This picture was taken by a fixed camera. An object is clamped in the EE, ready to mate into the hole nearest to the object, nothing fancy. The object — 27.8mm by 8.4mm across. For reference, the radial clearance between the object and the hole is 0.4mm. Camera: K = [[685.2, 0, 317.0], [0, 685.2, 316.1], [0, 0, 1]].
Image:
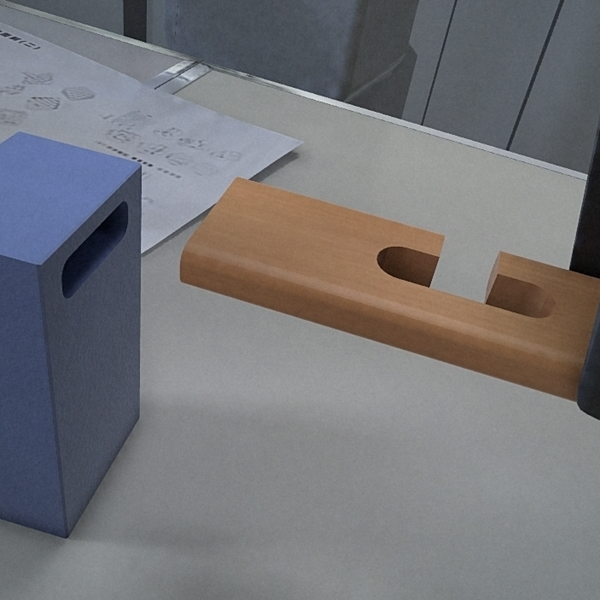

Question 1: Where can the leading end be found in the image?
[212, 227]
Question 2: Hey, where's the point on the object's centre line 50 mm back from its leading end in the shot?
[480, 305]
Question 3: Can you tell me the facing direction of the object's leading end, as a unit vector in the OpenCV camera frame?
[-0.95, -0.29, 0.11]
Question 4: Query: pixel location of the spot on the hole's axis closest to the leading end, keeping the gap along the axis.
[213, 278]
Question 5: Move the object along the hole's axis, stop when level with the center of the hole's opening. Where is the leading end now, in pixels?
[85, 193]
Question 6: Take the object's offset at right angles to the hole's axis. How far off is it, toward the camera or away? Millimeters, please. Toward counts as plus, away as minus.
+12 mm
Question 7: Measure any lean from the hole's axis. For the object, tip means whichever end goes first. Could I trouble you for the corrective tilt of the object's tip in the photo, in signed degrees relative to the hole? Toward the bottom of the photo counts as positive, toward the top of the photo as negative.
+2°
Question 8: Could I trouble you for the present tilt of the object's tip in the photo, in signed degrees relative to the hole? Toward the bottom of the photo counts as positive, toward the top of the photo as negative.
-2°
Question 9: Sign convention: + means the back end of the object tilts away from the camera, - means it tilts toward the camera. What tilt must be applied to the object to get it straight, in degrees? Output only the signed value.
+3
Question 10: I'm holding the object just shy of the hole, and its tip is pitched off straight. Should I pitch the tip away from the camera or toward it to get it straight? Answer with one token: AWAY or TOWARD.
TOWARD
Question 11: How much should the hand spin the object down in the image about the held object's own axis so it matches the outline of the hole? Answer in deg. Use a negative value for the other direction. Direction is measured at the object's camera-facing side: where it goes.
-5
